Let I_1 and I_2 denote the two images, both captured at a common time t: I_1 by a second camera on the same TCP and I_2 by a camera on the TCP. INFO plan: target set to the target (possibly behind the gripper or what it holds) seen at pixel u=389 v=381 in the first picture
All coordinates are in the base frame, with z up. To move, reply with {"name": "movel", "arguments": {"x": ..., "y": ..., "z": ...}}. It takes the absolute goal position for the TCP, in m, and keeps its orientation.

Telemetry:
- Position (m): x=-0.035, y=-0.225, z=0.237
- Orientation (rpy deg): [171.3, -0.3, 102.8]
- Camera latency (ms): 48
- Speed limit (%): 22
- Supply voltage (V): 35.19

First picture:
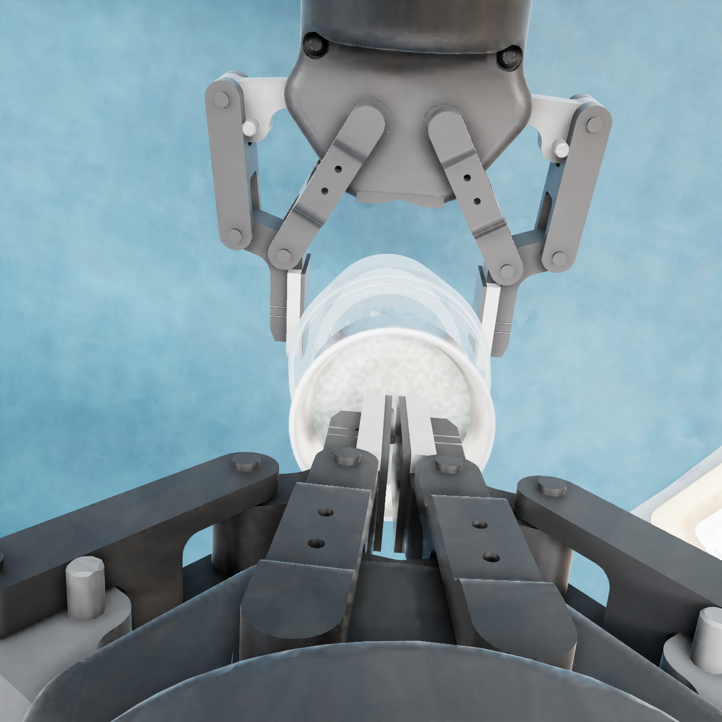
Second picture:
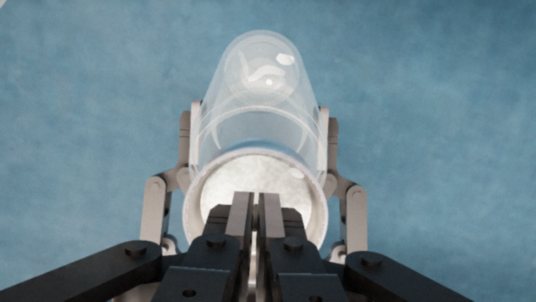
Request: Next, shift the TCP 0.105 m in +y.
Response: {"name": "movel", "arguments": {"x": -0.035, "y": -0.120, "z": 0.237}}
